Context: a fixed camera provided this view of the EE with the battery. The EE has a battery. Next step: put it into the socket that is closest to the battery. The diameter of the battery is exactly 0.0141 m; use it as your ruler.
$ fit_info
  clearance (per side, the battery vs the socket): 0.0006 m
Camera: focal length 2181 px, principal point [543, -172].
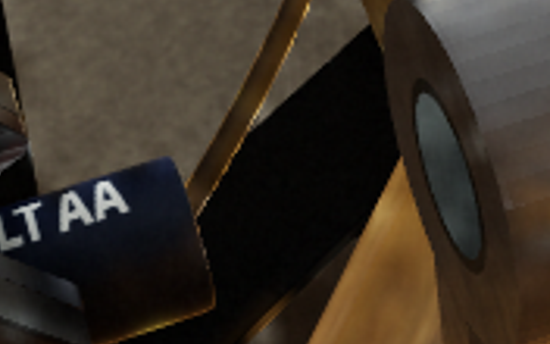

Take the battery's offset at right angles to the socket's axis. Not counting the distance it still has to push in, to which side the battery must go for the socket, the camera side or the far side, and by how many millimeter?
To the camera side, 5 mm.

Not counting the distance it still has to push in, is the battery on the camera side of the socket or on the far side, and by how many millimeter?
On the far side, 5 mm.

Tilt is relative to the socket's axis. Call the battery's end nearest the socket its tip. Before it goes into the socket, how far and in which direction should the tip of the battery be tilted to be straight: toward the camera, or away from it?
3° away from the camera

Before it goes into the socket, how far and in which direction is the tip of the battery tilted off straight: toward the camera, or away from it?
3° toward the camera
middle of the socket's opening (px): [447, 176]
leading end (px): [195, 229]
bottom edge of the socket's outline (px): [473, 259]
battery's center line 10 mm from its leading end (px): [84, 266]
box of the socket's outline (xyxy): [416, 92, 480, 259]
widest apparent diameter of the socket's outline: 174 px
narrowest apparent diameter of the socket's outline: 40 px
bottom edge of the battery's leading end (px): [219, 307]
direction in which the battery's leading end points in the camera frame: [0.93, -0.27, 0.26]
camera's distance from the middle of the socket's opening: 19.7 cm
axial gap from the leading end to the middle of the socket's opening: 22 mm
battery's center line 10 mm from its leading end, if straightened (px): [84, 265]
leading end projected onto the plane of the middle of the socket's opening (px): [428, 155]
